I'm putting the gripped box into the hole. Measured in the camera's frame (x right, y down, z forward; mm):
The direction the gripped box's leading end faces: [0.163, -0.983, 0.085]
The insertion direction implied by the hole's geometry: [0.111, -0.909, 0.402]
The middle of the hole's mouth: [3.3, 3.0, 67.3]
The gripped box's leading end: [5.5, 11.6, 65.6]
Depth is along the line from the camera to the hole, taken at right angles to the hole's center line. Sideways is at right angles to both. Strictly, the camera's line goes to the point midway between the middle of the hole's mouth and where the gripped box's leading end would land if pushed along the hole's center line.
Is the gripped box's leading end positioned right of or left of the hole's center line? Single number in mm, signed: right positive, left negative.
3.0

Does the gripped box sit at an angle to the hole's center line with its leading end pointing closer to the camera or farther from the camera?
Closer

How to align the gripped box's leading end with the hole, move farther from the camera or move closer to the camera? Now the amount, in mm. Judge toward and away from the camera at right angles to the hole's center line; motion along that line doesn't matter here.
2.0 mm closer

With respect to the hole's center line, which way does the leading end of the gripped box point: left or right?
Right
